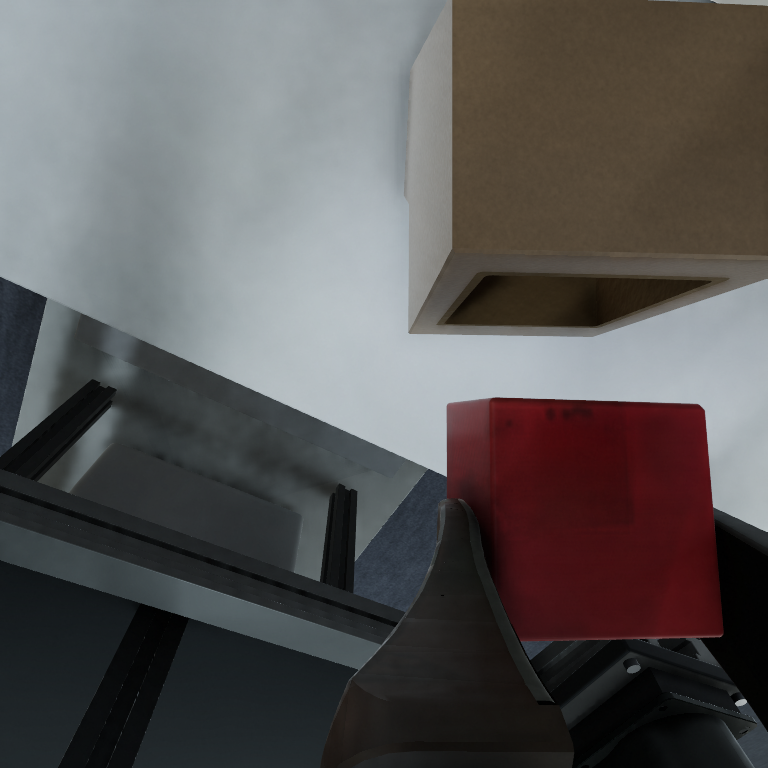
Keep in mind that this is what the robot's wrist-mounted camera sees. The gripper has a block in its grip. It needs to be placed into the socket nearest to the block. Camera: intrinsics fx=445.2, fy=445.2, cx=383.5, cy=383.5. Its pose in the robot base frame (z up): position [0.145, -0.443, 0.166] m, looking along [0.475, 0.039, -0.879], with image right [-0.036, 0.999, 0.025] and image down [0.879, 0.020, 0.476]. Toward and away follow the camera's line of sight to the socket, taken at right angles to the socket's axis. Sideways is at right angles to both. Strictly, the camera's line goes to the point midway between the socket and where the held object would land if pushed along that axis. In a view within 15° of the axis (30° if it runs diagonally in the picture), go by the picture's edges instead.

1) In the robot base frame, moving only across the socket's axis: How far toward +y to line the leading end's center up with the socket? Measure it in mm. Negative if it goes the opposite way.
1.9
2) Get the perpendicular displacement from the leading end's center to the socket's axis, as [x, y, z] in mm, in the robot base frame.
[2.3, 1.9, -3.7]
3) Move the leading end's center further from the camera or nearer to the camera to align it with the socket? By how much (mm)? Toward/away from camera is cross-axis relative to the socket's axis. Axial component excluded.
further, 4.7 mm
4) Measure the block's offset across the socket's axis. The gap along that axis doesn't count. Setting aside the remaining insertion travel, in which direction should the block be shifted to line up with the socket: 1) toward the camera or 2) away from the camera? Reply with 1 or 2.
2
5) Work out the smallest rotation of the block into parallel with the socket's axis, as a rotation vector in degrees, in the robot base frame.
[0, 0, 0]
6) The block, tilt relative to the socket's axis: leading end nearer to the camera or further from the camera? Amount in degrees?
0.0°
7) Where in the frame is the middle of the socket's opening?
(552, 306)
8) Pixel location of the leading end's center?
(553, 400)
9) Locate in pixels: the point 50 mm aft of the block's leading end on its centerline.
(557, 591)
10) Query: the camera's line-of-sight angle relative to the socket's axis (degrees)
77.1°
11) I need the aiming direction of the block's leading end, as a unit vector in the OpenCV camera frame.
[0.00, -1.00, 0.07]
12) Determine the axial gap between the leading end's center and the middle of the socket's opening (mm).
26.9 mm
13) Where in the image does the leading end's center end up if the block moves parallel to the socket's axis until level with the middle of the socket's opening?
(552, 302)
